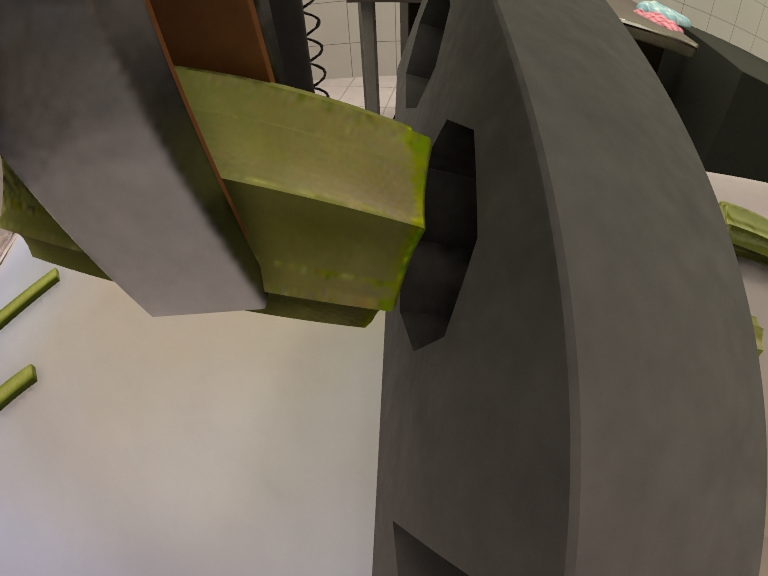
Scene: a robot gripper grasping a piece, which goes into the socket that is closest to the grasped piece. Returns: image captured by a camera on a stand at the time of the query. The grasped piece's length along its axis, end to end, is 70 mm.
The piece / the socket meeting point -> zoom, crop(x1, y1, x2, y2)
crop(140, 40, 590, 490)
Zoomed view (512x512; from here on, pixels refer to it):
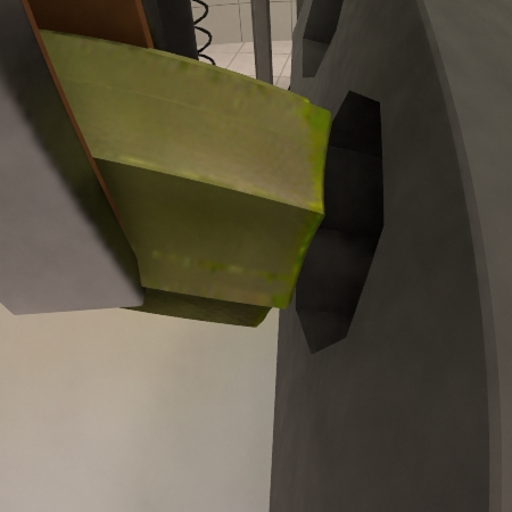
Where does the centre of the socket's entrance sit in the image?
[330, 219]
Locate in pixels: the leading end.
[286, 211]
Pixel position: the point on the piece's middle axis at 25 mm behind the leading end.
[138, 175]
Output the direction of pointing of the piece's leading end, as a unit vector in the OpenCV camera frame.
[0.94, 0.20, 0.29]
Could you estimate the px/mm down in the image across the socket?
5.8
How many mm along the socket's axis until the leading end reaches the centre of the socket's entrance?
7.7 mm
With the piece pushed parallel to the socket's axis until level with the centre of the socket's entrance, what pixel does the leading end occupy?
[330, 218]
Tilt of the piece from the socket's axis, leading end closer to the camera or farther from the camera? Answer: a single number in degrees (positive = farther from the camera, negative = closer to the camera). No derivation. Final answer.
5
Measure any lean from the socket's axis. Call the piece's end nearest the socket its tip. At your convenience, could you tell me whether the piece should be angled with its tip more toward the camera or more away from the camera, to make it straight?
Toward
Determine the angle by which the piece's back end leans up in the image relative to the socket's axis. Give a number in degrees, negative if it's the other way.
5
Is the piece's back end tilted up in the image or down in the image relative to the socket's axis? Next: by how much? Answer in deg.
Up, 5°
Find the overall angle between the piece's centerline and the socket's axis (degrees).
7°
